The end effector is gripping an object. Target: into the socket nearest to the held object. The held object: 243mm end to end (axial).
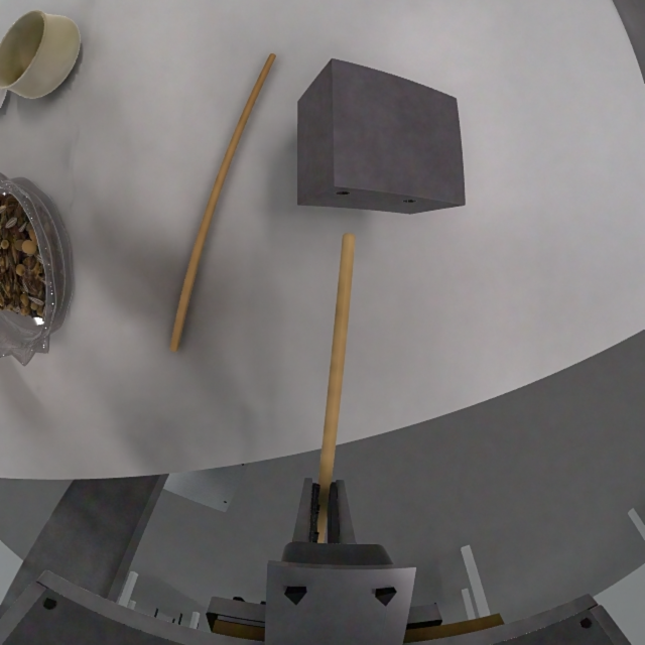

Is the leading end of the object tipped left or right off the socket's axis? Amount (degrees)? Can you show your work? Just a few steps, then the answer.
Leading end at (349, 233)
50 mm back along its center line: (337, 361)
If it were straight, that would be at (348, 364)
The difference has a component of 11.5 px left
At about 2.53 px/mm, that's 11.5 / 2.53 = 4.5 mm
Its tail end leans asin(4.5 / 50) = 5° that way, so its leading end points right
Answer: 5 deg right
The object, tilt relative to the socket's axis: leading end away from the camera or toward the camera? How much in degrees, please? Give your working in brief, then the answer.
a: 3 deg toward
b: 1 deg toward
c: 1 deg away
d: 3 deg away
If it were straight, the object would be seen about 85° from end-on
It's seen about 88° from end-on
Its tail end leans 88 - 85 = 3° away from the camera, so its leading end points toward the camera
Answer: a
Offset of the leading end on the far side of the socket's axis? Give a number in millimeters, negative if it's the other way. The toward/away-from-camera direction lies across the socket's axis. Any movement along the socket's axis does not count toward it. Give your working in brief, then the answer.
Leading end at (349, 233), socket at (342, 193)
Gap along the axis ≈ 16.8 mm
Pushed straight in, it lands at (348, 189)
Its miss has a component of 3.8 px toward the camera
Scale that way ≈ 0.54 px/mm
Offset = 3.8 / 0.54 = 7.0 mm
Answer: -7.0
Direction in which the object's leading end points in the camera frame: [0.08, -0.97, -0.24]
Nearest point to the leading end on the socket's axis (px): (342, 234)
